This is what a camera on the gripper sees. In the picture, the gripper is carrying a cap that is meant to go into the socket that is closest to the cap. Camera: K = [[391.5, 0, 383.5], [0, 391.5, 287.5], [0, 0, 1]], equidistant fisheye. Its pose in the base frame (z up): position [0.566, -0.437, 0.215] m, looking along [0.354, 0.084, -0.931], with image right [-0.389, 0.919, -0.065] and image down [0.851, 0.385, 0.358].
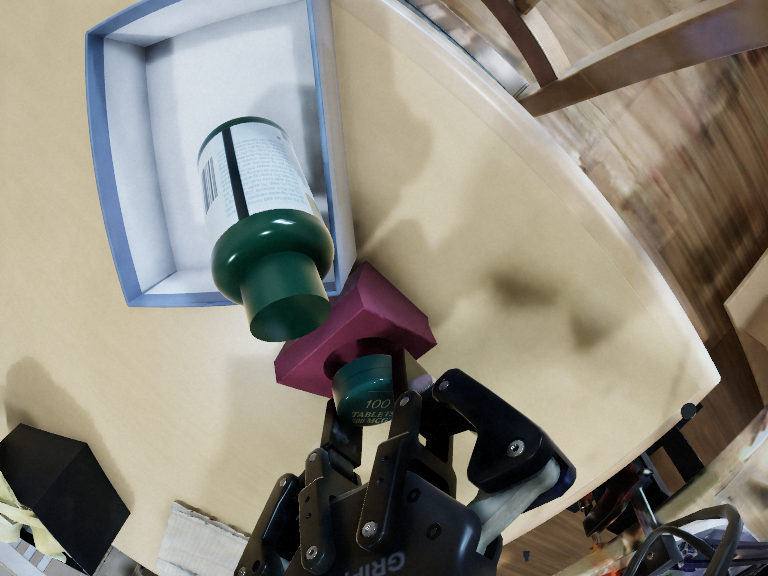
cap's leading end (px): [368, 378]
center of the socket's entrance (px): [362, 362]
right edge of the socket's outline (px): [399, 351]
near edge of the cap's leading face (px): [361, 356]
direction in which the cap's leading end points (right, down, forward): [-0.28, -0.62, 0.74]
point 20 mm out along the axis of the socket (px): [371, 393]
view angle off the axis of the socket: 57°
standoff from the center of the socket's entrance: 11.2 mm
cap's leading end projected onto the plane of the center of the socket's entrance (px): [363, 361]

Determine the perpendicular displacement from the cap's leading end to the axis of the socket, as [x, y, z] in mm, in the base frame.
[0.6, -0.4, 0.1]

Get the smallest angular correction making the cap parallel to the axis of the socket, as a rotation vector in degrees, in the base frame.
[-2, 4, -2]

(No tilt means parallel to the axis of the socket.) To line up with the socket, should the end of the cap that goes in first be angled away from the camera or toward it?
toward

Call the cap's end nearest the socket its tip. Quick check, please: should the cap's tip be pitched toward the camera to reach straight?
Yes

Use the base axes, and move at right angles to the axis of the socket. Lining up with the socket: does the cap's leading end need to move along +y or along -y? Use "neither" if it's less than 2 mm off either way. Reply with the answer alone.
neither
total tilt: 5°
